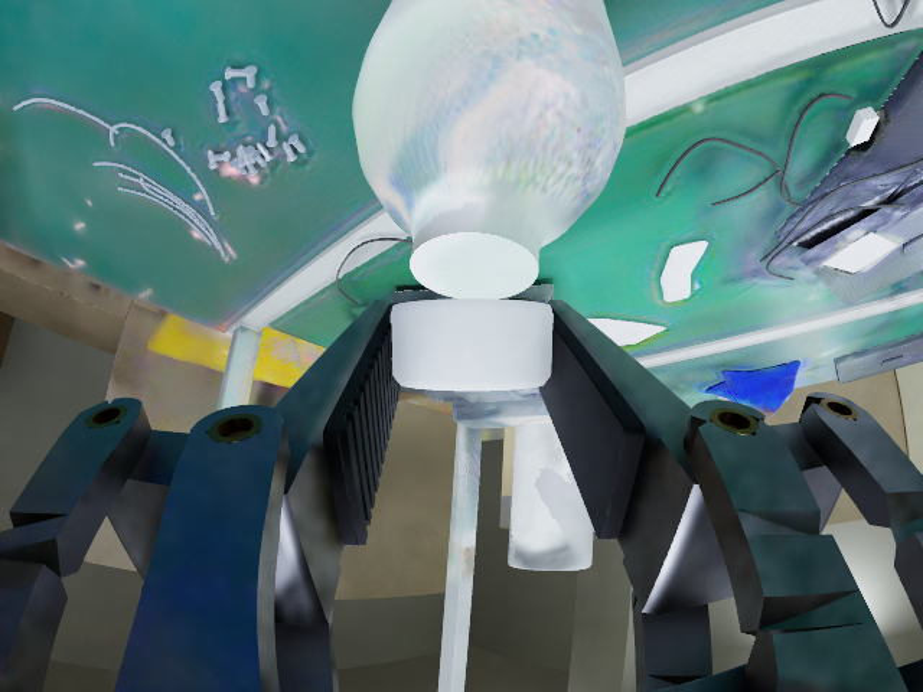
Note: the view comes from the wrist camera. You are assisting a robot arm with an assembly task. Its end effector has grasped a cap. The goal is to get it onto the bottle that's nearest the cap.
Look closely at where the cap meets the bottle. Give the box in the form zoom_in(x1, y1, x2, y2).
zoom_in(350, 190, 590, 430)
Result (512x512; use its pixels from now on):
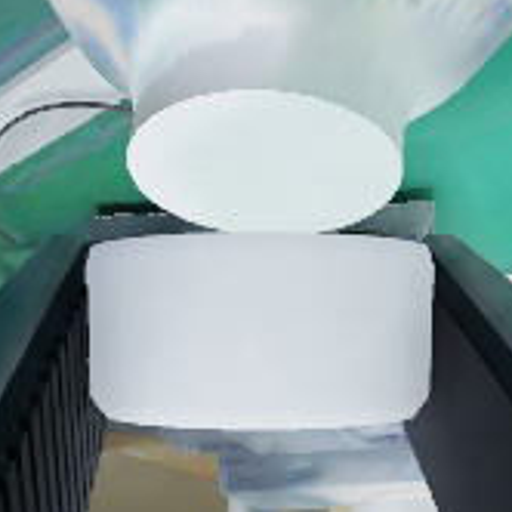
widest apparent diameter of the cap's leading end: 344 px
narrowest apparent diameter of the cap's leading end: 31 px
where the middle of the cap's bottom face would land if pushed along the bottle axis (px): [264, 170]
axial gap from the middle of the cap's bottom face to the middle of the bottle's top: 10 mm
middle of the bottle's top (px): [263, 171]
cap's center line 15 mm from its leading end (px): [259, 394]

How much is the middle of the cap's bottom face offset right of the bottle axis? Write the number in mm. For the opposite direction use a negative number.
0

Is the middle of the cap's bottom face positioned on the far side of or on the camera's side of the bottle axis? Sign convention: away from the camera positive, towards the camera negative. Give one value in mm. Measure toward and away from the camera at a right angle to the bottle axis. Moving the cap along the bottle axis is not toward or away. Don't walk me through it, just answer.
0

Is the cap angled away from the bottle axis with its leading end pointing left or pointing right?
left

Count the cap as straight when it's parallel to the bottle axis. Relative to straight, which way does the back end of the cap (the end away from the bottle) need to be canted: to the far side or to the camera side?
Camera side

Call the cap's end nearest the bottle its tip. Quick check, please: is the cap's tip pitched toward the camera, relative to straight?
Yes
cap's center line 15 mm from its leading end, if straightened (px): [251, 387]
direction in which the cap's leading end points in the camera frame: [0.00, -1.00, 0.00]
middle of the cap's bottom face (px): [259, 250]
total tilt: 22 degrees
